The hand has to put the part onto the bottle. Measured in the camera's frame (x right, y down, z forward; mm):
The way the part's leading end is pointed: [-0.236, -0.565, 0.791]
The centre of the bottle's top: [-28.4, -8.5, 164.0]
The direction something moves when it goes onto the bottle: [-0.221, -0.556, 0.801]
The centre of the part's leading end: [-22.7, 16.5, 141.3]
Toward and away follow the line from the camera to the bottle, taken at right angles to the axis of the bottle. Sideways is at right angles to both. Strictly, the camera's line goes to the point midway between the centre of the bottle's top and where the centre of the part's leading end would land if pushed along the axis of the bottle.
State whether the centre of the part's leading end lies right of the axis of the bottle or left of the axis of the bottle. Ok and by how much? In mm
left, 1.8 mm

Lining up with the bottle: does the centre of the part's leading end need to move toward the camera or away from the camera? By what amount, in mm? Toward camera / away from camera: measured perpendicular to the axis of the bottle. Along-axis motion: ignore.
toward, 7.5 mm

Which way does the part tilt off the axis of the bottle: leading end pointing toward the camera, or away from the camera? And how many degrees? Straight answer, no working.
toward, 1°

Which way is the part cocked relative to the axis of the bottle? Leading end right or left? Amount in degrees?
left, 1°
